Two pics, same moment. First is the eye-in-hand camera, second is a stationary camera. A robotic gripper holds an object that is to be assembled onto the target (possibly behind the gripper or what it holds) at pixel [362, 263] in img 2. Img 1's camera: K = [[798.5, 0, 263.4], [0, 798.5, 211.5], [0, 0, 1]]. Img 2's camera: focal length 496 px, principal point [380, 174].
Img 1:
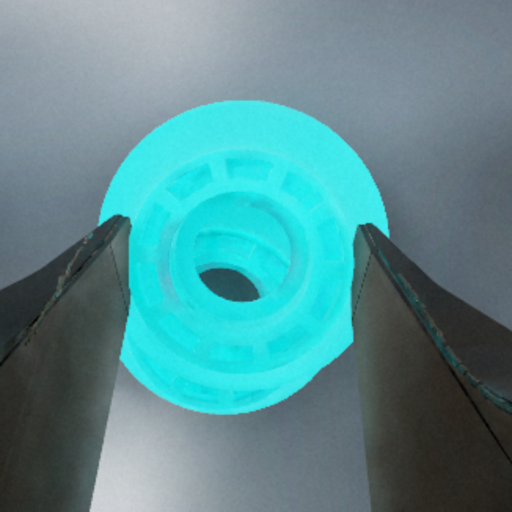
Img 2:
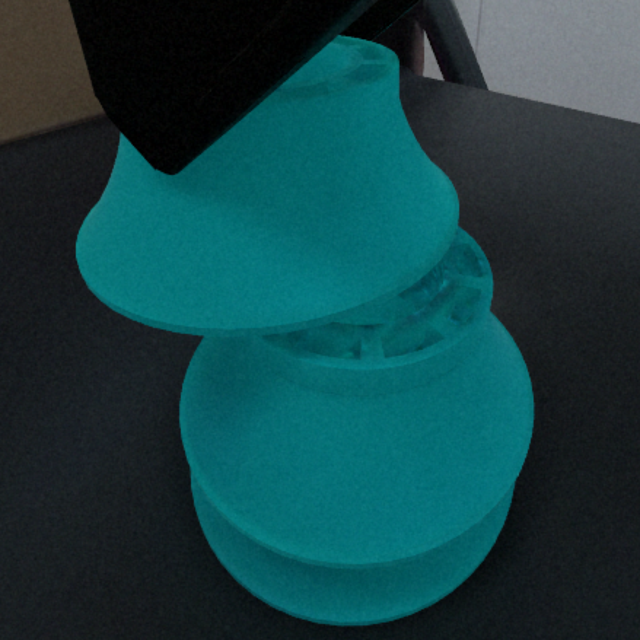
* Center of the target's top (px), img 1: [217, 320]
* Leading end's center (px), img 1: [243, 246]
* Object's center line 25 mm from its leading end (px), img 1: [240, 262]
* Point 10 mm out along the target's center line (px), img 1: [214, 332]
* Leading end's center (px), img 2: [279, 204]
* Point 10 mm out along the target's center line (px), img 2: [363, 211]
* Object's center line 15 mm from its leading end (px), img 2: [269, 124]
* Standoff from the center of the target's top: 4.2 mm
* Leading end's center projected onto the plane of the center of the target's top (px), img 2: [280, 223]
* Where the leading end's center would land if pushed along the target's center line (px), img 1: [243, 243]
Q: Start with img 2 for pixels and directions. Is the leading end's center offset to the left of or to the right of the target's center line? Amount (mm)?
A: Left, 13.6 mm
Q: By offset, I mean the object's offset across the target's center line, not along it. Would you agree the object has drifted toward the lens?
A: No
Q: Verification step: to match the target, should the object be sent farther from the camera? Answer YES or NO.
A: NO
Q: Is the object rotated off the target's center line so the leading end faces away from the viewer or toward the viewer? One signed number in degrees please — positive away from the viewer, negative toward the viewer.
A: -1
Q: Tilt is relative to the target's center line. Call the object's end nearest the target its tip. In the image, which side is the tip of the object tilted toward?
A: Right
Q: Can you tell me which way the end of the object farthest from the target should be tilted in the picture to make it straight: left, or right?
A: Right
